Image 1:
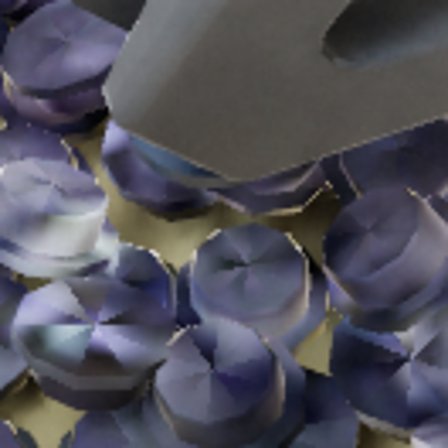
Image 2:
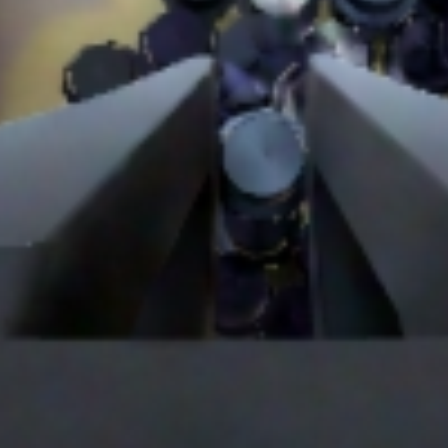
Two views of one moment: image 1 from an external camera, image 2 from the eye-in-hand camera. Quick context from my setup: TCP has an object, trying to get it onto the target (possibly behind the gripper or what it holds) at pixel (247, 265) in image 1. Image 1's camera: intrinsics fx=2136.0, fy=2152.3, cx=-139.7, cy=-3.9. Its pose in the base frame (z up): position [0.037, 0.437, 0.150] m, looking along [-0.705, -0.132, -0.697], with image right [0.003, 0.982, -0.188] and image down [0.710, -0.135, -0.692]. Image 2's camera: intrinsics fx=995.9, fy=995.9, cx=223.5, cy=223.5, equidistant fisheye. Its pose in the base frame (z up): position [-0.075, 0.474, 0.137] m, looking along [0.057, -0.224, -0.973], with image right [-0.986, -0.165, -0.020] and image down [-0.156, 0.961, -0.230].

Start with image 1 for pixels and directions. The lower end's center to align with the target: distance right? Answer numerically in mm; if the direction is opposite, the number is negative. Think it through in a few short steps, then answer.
Lower end at [212, 121], target at [247, 265]
Gap along the axis ≈ 18.4 mm
Pushed straight on, it lands at [228, 267]
Its miss has a component of 19.2 px left
Scale that way ≈ 12.24 px/mm
Offset = 19.2 / 12.24 = 1.6 mm
=> 1.6
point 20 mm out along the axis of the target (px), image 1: [231, 106]
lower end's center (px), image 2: [262, 166]
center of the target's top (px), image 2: [258, 216]
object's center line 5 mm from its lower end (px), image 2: [262, 156]
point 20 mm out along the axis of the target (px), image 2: [260, 175]
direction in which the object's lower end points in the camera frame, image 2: [0.03, 0.19, 0.98]
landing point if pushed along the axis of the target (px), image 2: [259, 205]
